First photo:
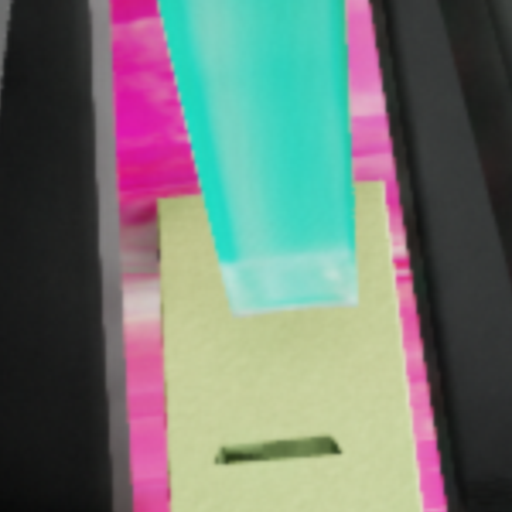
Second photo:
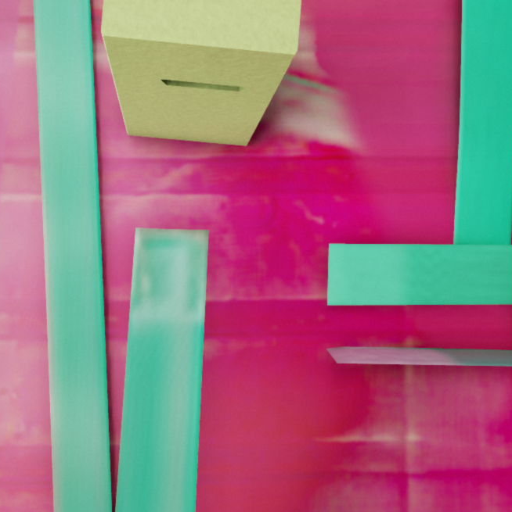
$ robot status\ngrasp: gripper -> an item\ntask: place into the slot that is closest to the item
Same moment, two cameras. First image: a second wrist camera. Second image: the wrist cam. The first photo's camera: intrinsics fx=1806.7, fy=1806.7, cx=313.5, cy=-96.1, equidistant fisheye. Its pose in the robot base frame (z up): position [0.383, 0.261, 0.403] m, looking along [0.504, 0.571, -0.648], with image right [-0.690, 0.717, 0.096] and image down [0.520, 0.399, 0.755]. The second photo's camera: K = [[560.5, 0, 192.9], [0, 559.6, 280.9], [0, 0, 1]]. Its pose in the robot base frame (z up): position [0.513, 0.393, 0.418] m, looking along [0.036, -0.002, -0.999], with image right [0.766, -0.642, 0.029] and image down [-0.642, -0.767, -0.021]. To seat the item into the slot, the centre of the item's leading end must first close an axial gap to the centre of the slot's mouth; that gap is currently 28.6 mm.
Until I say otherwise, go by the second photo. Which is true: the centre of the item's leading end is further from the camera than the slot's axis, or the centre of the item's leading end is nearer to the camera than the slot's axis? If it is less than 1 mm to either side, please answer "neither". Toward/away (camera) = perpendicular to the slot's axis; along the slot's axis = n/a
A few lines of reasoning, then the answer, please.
The second photo: leading end at [172, 227], slot at [203, 85]
The first photo: leading end at [295, 310], slot at [277, 449]
Let g be the gap along the axis, d the offset away from the second photo's camera, and s the offset to the right in the second photo
s ≈ -4.0 mm
In the second photo it looks 28.9 mm out along the axis: 0.94 g + 0.35 d + 0.01 s = 28.9
In the first photo it looks 16.8 mm out along the axis: 0.4 g + 0.92 d + 0.02 s = 16.8
Solving: g = 28.6 mm, d = 5.9 mm
So: Further
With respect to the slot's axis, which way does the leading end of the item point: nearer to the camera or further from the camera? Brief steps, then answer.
Leading end at [172, 227]
30 mm back along its center line: [163, 370]
If it were straight, that would be at [160, 368]
The difference has a component of 3.1 px nearer to the camera
At about 0.67 px/mm, that's 3.1 / 0.67 = 4.6 mm
Its rear end leans asin(4.6 / 30) = 9° that way, so its leading end points further from the camera
So: Further
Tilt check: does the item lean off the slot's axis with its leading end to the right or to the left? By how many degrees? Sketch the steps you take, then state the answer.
Leading end at [172, 227]
30 mm back along its center line: [163, 370]
If it were straight, that would be at [160, 368]
The difference has a component of 2.5 px to the right
At about 4.84 px/mm, that's 2.5 / 4.84 = 0.5 mm
Its rear end leans asin(0.5 / 30) = 1° that way, so its leading end points to the left
So: 1° left
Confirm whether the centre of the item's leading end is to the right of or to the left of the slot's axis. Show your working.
Leading end at [172, 227], slot at [203, 85]
Gap along the axis ≈ 28.6 mm
Pushed straight in, it lands at [183, 94]
Its miss has a component of 19.4 px to the left
Scale that way ≈ 4.8 px/mm
Offset = 19.4 / 4.8 = 4.0 mm
So: Left
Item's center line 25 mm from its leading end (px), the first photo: [286, 238]
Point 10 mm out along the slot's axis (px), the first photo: [273, 419]
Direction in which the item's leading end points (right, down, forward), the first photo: [0.03, 0.52, 0.85]
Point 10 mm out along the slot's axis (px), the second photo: [199, 134]
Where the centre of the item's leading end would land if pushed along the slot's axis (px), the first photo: [302, 406]
